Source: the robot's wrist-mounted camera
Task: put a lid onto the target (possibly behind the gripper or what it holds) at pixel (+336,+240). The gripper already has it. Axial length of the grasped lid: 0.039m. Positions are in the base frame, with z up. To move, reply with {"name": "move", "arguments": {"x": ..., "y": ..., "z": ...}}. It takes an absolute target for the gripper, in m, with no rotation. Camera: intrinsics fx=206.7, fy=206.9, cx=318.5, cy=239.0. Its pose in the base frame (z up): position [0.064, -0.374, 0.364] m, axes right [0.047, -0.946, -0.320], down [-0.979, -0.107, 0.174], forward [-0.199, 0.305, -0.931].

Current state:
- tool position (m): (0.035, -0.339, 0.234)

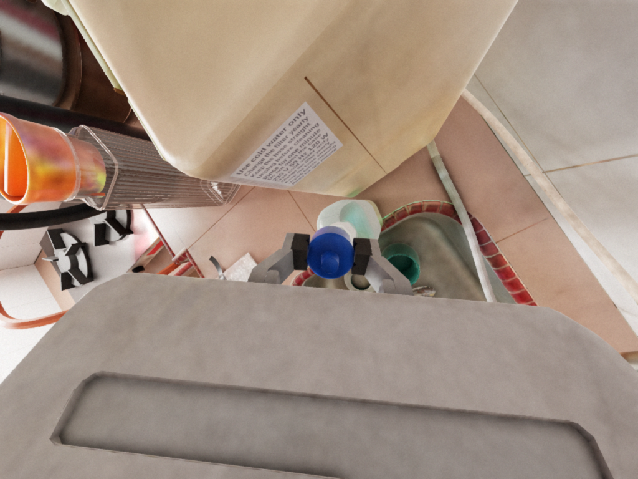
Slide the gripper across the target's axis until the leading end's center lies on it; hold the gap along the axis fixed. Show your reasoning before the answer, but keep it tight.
Now at (0.035, -0.339, 0.234)
Move by (0.003, -0.002, 0.000)
x: 0.035 + 0.003 = 0.038
y: -0.339 - 0.002 = -0.341
z: 0.234 + 0.000 = 0.234
So: {"name": "move", "arguments": {"x": 0.038, "y": -0.341, "z": 0.234}}
